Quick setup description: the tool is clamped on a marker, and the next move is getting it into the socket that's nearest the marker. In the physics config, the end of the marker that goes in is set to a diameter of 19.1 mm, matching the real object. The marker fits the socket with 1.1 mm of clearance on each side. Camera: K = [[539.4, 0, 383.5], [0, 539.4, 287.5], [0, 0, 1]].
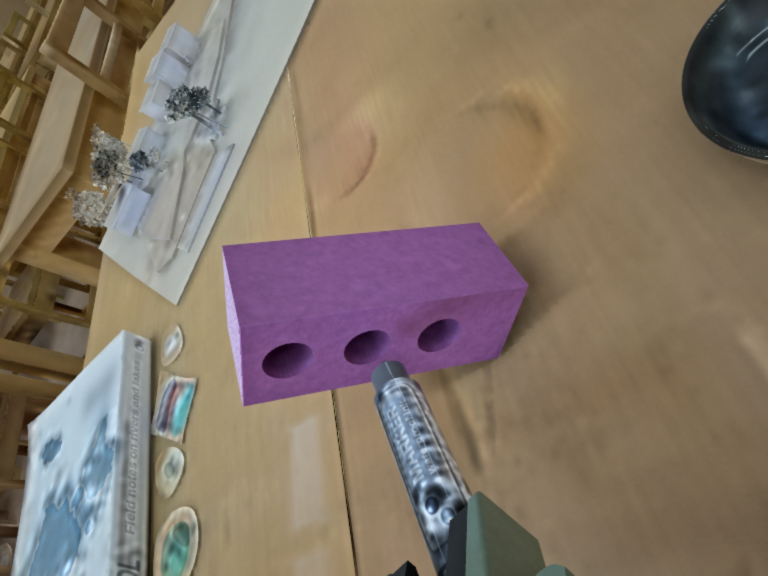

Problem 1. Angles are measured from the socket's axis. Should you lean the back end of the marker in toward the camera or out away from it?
away
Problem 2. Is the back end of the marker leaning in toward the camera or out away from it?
toward
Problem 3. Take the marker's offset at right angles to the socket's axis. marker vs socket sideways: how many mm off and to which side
4 mm, right
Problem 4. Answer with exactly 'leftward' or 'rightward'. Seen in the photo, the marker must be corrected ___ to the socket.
leftward
